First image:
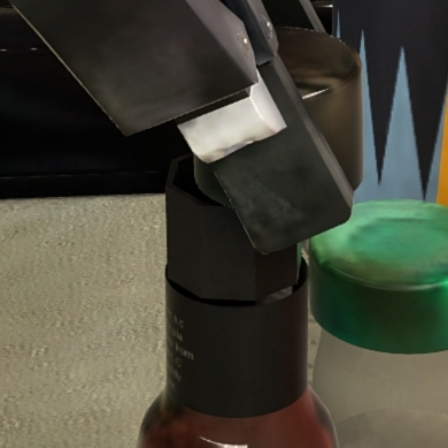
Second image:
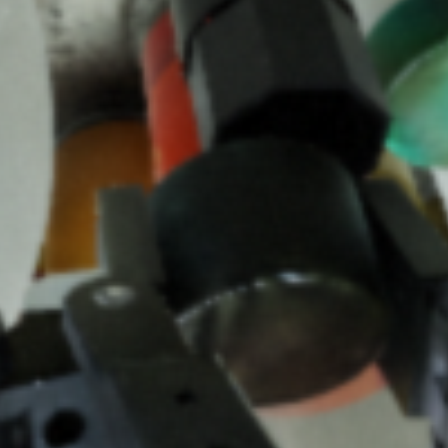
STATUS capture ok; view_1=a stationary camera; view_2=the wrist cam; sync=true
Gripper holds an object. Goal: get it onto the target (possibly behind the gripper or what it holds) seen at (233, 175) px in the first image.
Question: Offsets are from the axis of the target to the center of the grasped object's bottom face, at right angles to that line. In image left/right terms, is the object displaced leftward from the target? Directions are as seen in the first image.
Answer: No
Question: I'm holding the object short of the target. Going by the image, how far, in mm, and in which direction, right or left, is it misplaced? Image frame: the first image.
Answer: 9.3 mm, right
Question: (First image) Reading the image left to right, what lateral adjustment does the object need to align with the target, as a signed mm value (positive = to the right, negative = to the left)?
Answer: -9.3 mm
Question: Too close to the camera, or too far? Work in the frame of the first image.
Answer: Too close.
